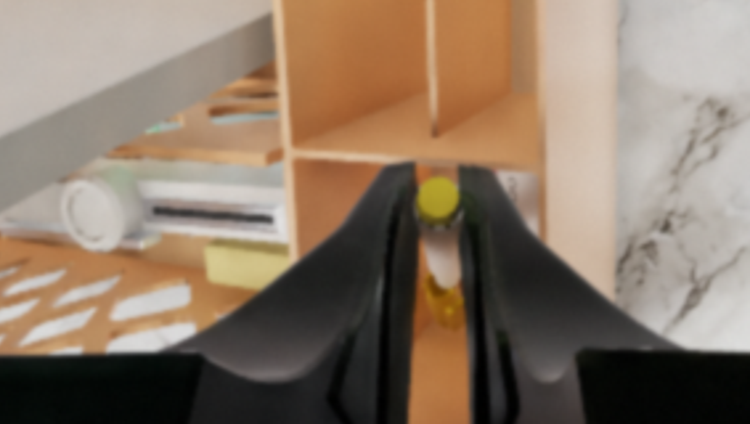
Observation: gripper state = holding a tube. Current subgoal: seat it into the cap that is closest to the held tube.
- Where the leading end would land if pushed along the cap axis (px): [449, 281]
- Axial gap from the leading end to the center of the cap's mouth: 5 mm
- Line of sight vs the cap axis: 21°
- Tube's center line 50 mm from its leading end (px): [444, 246]
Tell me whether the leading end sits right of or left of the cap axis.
Right
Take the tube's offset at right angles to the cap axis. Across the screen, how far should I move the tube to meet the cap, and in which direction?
3 mm to the left
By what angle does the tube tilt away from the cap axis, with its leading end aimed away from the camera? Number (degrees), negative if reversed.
+14
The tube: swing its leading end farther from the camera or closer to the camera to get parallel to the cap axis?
Closer
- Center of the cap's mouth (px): [440, 282]
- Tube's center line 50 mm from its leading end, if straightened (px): [428, 201]
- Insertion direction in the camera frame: [0.09, 0.58, 0.81]
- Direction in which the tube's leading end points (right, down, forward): [0.02, 0.38, 0.92]
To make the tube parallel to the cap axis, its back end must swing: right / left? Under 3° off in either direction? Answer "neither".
neither
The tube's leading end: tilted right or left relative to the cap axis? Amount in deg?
Left, 1°
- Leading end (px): [447, 275]
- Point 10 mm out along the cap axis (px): [436, 270]
